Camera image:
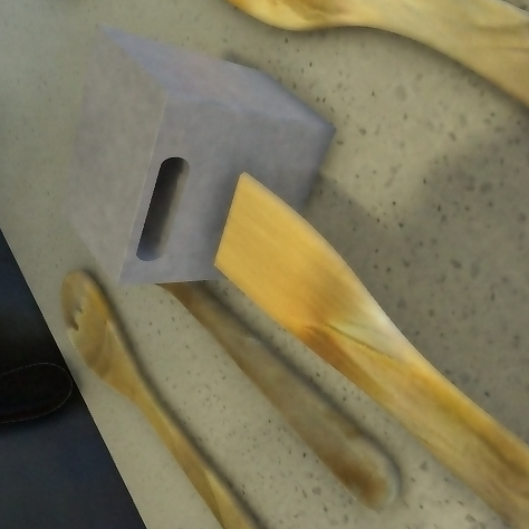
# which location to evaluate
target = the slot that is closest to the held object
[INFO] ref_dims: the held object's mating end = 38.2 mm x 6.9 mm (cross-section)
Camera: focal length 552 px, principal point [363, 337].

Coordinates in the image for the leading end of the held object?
[229, 220]

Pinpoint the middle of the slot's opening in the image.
[162, 212]

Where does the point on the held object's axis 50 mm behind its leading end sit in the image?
[319, 294]

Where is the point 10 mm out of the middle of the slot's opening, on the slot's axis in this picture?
[176, 228]

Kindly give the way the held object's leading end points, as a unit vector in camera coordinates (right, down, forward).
[-0.69, -0.58, 0.43]

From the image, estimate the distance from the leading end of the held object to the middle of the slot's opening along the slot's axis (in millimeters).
11.6 mm

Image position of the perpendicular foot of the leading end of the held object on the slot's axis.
[178, 230]

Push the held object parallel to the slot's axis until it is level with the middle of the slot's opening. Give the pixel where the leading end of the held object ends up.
[213, 202]

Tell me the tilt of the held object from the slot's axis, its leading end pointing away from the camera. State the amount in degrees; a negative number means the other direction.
1.8

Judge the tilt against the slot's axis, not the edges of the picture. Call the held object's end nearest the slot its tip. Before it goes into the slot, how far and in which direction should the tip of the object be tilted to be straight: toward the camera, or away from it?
1.8° toward the camera

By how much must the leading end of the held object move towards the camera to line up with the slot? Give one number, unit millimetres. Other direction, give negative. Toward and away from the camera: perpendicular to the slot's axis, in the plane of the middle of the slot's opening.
12.3

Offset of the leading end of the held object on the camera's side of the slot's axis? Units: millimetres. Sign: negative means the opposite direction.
-12.3

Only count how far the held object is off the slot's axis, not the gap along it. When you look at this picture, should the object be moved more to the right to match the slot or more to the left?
left

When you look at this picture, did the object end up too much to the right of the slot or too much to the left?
right

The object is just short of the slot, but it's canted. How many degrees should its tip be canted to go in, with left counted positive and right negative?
-5.1°

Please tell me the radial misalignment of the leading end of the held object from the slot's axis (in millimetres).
20.0 mm
